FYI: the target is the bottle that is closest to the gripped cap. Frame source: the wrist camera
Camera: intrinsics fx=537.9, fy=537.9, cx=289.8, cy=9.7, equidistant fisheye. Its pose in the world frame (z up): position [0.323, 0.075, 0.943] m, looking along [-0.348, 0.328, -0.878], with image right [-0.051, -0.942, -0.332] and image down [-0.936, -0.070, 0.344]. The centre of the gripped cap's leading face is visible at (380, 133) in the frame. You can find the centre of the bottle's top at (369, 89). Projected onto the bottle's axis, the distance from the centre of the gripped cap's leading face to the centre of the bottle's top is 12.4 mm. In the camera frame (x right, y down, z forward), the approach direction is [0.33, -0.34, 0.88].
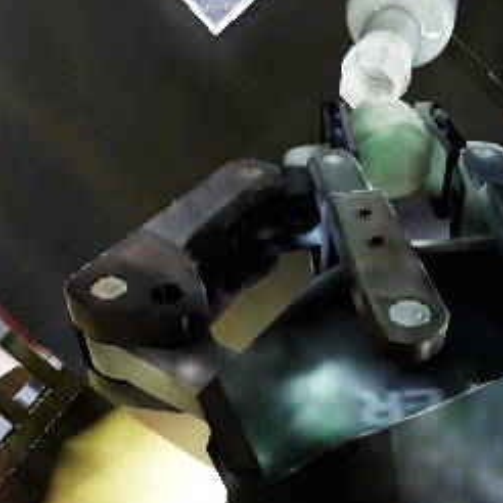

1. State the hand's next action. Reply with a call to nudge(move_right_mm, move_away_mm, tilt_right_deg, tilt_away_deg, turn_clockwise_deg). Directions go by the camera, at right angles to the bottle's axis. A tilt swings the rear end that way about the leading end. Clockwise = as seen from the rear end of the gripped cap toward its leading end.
nudge(-8.6, -6.2, -18, 14, 0)
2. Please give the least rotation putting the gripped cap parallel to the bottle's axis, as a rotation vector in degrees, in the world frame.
[-21, -8, 0]
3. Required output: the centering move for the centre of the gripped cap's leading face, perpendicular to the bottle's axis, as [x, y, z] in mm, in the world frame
[8.5, 6.4, 0.0]
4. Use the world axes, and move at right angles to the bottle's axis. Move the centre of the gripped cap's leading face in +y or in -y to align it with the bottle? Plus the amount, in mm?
+y, 6.4 mm
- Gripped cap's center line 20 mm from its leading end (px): (392, 163)
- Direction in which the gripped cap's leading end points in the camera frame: [-0.02, -0.22, 0.98]
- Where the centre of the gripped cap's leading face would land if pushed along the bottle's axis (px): (387, 113)
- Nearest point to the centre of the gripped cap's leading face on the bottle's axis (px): (360, 107)
